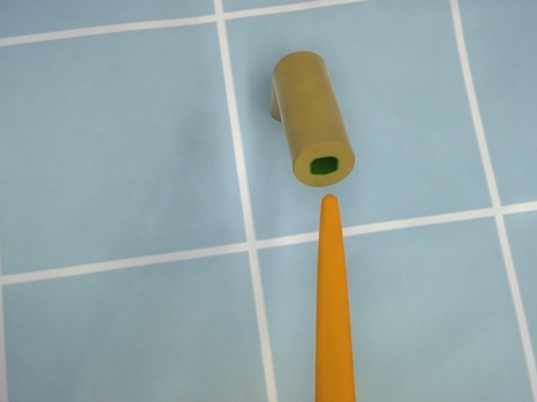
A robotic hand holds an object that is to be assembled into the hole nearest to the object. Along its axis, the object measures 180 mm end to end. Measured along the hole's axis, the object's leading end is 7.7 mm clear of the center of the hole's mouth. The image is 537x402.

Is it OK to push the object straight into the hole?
No. Tilt the object's tail end 10.8° right and 4.4° to the near side, pivoting on its leading end. Move the object 0.6 mm right and 2.5 mm to the near side. Then slide it straight in.
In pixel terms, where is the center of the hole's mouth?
[324, 166]
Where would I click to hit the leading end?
[329, 195]
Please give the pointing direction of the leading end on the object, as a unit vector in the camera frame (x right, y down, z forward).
[0.03, -0.81, 0.58]
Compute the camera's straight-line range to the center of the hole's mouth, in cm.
17.1 cm
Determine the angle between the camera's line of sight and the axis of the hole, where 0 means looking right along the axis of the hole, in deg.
47.6°
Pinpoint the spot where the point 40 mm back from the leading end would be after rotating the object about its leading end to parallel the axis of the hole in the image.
[366, 336]
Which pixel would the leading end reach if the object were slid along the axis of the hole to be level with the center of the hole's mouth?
[323, 172]
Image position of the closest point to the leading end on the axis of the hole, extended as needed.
[330, 188]
